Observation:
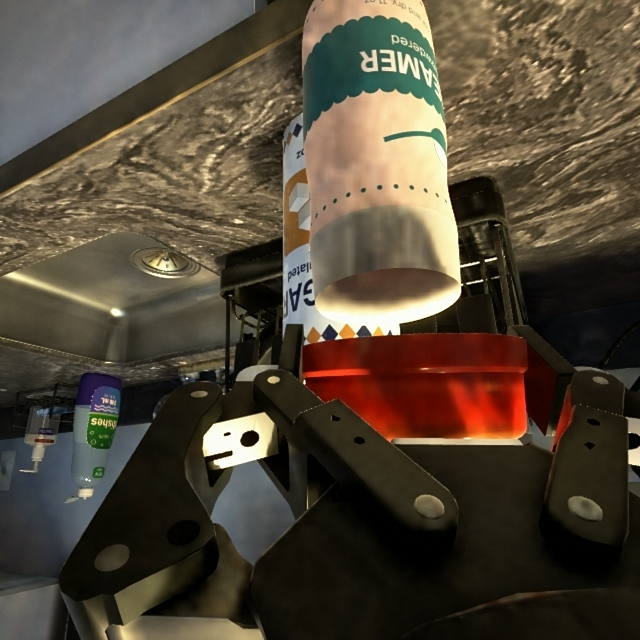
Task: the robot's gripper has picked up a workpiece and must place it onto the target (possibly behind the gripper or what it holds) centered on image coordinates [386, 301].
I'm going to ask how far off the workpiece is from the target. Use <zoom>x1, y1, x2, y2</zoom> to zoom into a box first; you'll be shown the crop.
<zoom>250, 90, 640, 480</zoom>
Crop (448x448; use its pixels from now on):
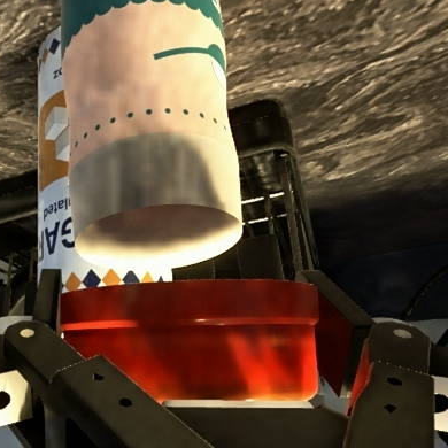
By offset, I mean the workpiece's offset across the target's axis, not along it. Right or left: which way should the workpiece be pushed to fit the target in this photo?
It should be pushed to the left.
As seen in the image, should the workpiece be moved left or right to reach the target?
Left
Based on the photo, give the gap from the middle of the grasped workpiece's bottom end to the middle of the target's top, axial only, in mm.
28.3 mm
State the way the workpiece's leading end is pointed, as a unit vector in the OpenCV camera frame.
[-0.02, -0.99, 0.16]
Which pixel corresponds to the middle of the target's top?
(156, 242)
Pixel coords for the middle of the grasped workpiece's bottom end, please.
(181, 294)
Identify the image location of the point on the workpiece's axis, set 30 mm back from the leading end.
(186, 394)
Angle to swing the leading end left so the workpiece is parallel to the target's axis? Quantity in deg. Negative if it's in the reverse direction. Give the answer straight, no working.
+3
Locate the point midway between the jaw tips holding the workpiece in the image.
(171, 286)
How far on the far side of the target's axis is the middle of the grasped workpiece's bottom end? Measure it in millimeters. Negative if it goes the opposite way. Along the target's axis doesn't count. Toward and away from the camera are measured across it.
-26.0
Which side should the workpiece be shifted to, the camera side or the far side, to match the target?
The far side, 26.0 mm.
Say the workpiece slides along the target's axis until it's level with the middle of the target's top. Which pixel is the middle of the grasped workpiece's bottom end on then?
(172, 211)
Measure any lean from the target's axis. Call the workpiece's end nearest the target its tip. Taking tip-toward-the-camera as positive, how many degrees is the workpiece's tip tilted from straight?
10 degrees
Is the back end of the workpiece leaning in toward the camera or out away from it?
away
